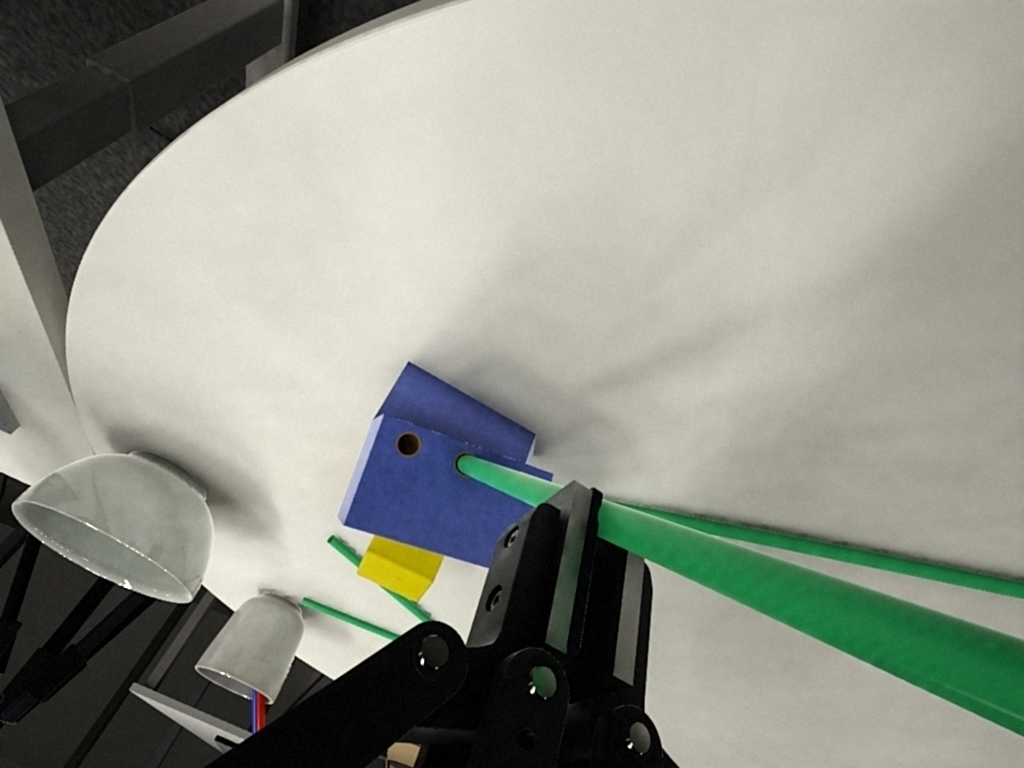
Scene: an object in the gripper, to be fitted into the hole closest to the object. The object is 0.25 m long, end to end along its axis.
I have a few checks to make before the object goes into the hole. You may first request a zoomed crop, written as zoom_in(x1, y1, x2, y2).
zoom_in(420, 410, 520, 510)
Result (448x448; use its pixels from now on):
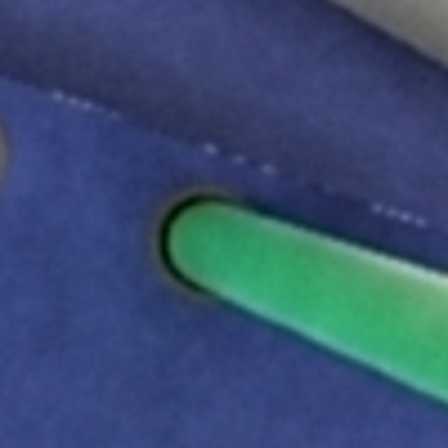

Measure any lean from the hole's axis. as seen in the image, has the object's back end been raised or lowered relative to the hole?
it's been lowered.

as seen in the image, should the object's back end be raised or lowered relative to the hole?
it should be raised.

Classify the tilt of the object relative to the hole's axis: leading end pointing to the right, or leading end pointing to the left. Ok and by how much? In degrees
Right, 1.8 degrees

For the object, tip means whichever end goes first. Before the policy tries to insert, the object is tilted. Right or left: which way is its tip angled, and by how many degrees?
Right, 1.8 degrees

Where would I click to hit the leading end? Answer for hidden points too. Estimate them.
[211, 244]

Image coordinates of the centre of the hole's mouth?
[210, 244]

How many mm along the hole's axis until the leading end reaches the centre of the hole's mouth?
Can't tell exactly from nearly end-on: about 0 to 17 mm. A look from the side would help.

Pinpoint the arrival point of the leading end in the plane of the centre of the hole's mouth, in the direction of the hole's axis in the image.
[208, 244]

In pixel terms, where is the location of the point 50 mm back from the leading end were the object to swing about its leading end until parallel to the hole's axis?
[373, 250]
